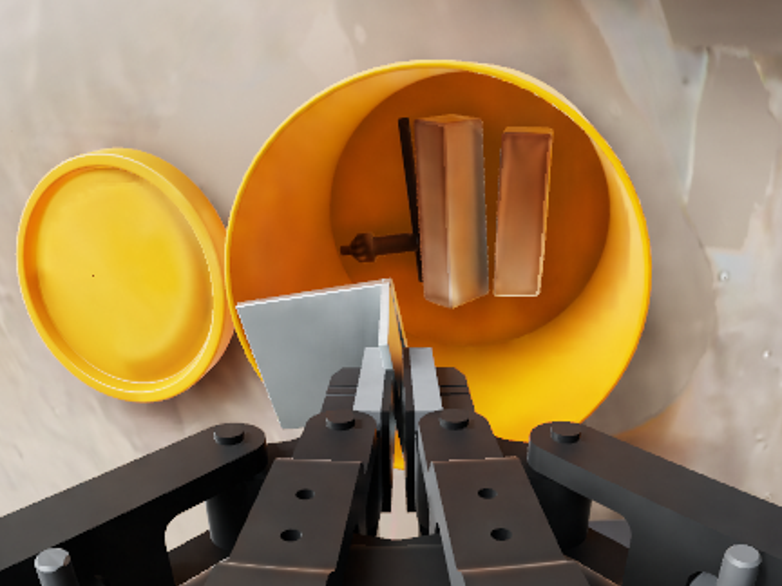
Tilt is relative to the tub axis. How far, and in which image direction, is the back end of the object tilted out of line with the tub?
12° to the right
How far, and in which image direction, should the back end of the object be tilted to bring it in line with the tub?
12° to the left
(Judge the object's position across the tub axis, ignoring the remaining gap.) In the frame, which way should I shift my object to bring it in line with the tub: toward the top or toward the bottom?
top
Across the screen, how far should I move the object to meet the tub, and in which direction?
24.1 mm to the right
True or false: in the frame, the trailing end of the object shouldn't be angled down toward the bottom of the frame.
True
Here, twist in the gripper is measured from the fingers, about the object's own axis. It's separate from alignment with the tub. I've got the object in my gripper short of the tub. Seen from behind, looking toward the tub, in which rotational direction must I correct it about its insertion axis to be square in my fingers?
Clockwise
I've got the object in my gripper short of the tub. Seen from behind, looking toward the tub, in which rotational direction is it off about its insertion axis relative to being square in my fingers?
Counter-clockwise
